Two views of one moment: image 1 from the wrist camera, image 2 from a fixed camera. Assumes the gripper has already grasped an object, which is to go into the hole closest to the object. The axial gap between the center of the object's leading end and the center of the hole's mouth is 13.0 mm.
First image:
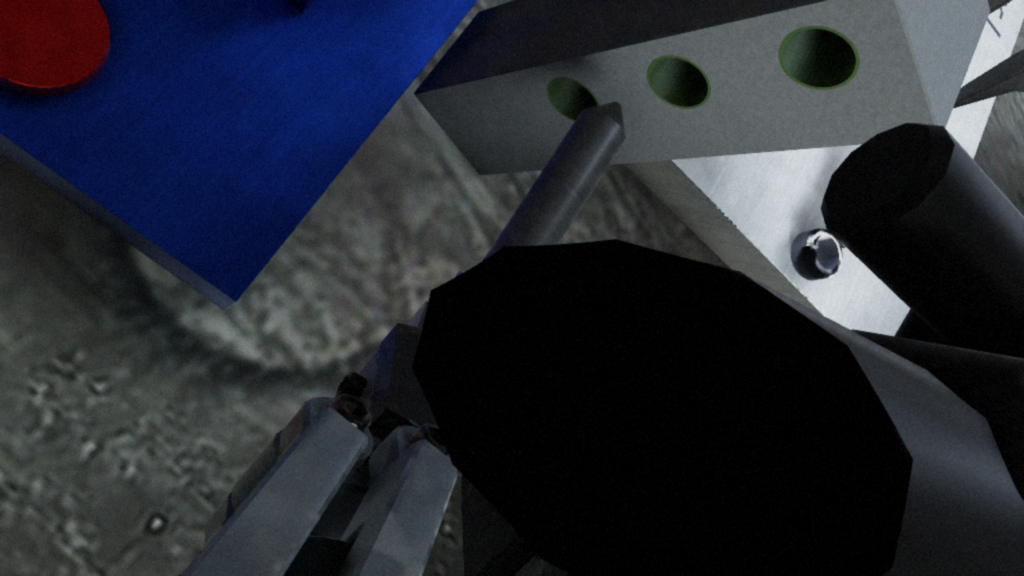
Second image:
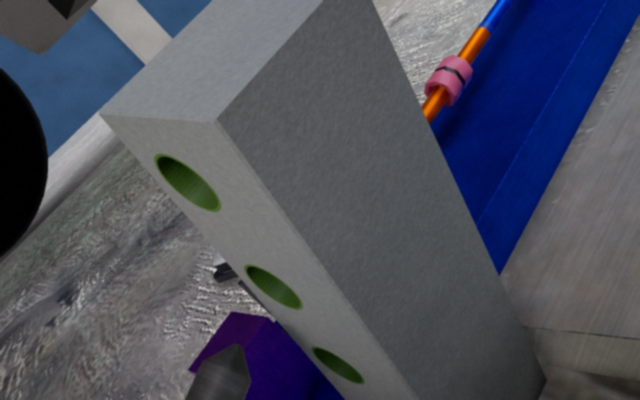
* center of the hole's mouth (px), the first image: (678, 82)
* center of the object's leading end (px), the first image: (617, 104)
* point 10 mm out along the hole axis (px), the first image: (660, 112)
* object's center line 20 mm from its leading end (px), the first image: (572, 173)
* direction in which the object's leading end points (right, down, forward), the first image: [0.54, -0.83, 0.17]
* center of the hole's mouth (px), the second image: (273, 287)
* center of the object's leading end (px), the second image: (238, 345)
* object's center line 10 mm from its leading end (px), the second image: (220, 387)
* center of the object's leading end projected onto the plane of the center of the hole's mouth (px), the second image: (270, 299)
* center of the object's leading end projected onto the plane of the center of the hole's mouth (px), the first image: (641, 66)
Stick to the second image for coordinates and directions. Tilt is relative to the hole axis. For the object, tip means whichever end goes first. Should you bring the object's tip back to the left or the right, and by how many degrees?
The right, 13°
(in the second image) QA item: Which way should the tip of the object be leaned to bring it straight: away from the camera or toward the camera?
The tip should be leaned 2° away from the camera.
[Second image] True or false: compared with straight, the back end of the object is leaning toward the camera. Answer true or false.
false
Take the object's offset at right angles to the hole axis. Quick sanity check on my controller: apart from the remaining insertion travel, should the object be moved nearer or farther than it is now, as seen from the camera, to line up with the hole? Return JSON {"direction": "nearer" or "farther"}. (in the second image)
{"direction": "nearer"}
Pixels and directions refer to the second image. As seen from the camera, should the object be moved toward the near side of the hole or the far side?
near
